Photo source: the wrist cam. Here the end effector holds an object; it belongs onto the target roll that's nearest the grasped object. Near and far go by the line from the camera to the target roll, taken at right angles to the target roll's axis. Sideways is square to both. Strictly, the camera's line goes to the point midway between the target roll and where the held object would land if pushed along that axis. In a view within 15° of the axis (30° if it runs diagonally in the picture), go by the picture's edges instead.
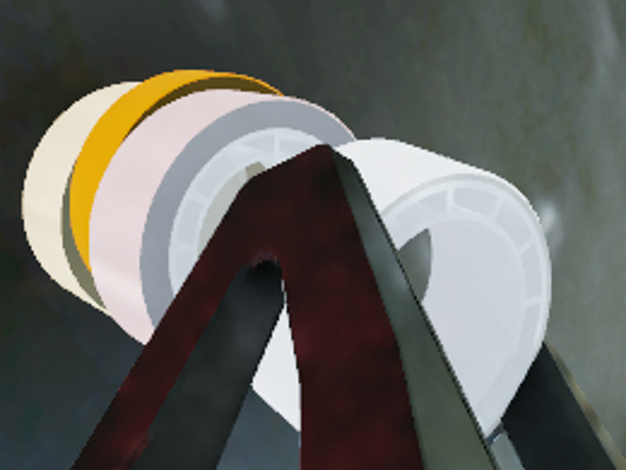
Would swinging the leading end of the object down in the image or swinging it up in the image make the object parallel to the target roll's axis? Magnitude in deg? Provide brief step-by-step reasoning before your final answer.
Leading end at (356, 278)
10 mm back along its center line: (404, 305)
If it were straight, that would be at (408, 296)
The difference has a component of 9.7 px down in the image
At about 8.58 px/mm, that's 9.7 / 8.58 = 1.1 mm
Its tail end leans asin(1.1 / 10) = 6° that way, so its leading end points up in the image
Answer: 6° down

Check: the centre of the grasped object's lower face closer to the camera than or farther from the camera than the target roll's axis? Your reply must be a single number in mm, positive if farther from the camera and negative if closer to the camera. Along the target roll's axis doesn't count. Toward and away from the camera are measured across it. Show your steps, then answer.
Leading end at (356, 278), target roll at (271, 240)
Gap along the axis ≈ 25.1 mm
Pushed straight on, it lands at (252, 240)
Its miss has a component of 17.9 px closer to the camera
Scale that way ≈ 5.37 px/mm
Offset = 17.9 / 5.37 = 3.3 mm
Answer: -3.3
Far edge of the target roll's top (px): (372, 276)
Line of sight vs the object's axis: 41°
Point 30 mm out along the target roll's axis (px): (401, 286)
